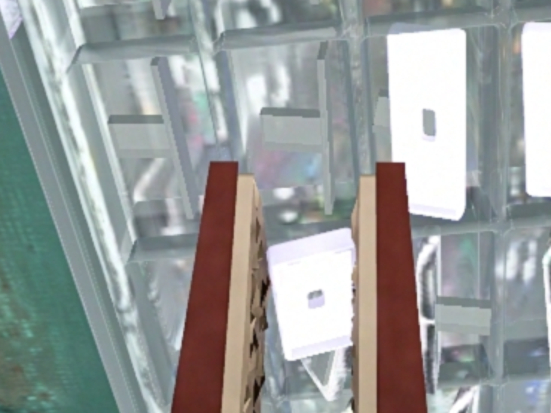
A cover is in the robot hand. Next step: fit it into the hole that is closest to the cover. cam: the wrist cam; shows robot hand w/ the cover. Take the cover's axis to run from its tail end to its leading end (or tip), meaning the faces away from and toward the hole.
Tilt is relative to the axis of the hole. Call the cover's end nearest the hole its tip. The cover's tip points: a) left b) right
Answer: a
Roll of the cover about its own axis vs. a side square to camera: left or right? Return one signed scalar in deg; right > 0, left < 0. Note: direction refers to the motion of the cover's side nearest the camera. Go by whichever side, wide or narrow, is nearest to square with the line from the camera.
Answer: 4
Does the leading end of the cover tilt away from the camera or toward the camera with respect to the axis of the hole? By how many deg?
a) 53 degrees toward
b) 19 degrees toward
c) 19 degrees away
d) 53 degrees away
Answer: b
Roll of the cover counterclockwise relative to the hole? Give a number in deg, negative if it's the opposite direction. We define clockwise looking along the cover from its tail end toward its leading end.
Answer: -1
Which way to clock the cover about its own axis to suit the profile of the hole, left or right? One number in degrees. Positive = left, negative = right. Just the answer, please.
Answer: 1
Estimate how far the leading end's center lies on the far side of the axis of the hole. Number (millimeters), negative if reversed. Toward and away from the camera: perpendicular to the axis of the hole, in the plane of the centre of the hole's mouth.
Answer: 2
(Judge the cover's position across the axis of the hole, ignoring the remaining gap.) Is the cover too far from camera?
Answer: Yes
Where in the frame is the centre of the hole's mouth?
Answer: [294, 149]
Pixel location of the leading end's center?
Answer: [313, 289]
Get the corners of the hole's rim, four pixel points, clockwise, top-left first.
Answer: [210, 53], [348, 40], [366, 233], [247, 244]
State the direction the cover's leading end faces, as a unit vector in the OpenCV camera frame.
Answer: [-0.25, -0.85, 0.47]
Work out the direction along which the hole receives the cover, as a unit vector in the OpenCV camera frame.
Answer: [-0.03, -0.67, 0.74]
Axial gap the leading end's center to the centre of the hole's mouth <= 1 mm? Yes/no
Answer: no
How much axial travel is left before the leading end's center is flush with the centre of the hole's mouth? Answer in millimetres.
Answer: 30 mm
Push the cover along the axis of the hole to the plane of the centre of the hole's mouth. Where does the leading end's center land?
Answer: [309, 159]
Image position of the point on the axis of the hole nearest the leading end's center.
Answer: [296, 280]
